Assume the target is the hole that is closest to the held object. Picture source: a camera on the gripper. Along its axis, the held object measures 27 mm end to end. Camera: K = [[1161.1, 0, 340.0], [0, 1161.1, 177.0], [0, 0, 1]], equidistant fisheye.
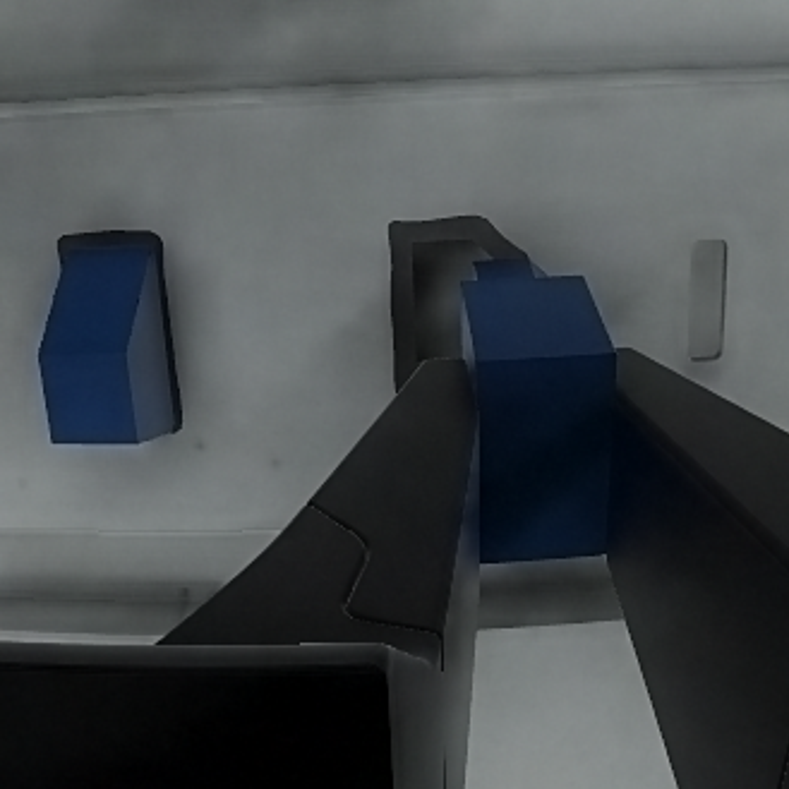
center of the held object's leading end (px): [510, 330]
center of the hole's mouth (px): [460, 321]
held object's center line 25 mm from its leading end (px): [542, 453]
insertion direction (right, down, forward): [0.04, -0.23, 0.97]
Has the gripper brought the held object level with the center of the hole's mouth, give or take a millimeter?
yes
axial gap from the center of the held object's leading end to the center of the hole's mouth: 1.0 mm
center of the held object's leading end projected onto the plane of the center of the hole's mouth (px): [509, 327]
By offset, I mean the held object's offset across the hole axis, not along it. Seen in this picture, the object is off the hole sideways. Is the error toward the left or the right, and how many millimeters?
Toward the right, 5.0 mm
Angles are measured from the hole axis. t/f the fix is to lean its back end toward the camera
true
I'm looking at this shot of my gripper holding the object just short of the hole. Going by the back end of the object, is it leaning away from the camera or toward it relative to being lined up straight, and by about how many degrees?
Away from the camera, 5.1°
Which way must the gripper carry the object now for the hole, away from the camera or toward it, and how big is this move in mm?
Toward the camera, 1.9 mm.
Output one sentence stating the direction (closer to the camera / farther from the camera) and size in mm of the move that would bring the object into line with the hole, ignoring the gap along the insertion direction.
Move it 1.9 mm closer to the camera.
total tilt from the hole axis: 5.1°
